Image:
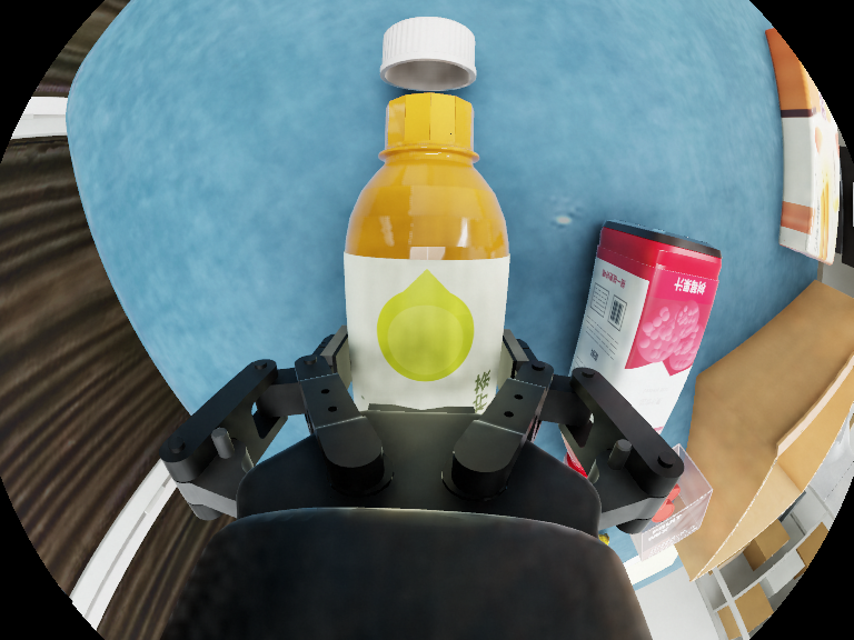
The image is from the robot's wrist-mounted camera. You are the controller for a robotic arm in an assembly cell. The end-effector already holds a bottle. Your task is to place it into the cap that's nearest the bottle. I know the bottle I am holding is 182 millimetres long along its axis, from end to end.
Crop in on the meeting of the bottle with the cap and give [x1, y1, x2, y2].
[200, 0, 600, 400]
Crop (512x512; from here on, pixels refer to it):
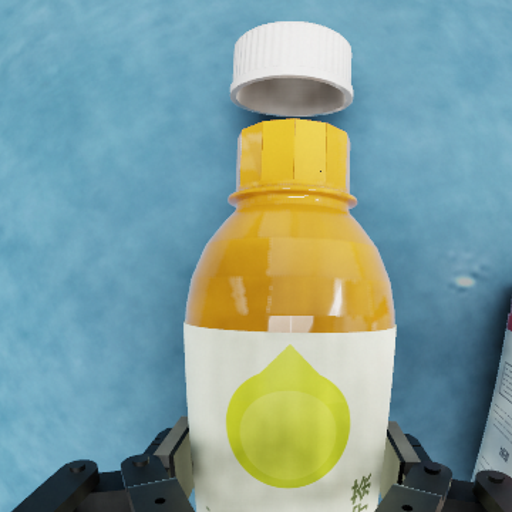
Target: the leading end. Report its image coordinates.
[294, 138]
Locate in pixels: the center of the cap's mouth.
[291, 98]
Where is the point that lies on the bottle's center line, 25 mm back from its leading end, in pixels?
[292, 211]
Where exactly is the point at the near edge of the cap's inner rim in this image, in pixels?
[291, 77]
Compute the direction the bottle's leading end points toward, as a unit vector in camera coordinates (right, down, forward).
[0.02, -0.95, -0.32]
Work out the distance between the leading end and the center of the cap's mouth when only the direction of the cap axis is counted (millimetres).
17.6
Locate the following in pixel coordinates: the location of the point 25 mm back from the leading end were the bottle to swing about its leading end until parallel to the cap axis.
[292, 212]
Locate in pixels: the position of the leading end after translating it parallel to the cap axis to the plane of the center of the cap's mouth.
[295, 91]
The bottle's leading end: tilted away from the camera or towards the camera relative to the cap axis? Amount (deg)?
3.8° away
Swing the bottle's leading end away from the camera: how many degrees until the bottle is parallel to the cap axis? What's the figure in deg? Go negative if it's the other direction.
-3.8
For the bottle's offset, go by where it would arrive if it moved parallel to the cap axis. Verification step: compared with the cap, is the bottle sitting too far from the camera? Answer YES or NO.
NO
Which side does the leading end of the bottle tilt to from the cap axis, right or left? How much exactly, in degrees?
0.3° left
